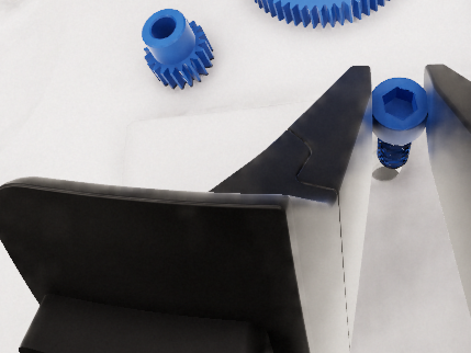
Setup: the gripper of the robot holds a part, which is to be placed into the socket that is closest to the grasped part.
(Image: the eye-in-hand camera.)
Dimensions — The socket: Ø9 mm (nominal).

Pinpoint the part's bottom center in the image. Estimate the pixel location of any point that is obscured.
(392, 154)

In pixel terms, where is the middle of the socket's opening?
(384, 164)

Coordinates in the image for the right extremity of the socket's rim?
(401, 163)

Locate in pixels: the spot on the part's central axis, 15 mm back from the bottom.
(396, 129)

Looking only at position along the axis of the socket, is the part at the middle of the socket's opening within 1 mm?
No

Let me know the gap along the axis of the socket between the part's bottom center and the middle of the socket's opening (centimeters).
0.73

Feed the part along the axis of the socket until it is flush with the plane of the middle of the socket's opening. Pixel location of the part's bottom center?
(393, 164)

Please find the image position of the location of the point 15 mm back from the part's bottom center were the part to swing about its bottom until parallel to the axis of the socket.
(391, 129)

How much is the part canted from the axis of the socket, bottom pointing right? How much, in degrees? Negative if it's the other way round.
-4

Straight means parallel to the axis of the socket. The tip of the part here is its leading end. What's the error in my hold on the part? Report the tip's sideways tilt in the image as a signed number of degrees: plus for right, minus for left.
-4°

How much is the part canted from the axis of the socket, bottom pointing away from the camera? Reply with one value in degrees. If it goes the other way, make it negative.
0
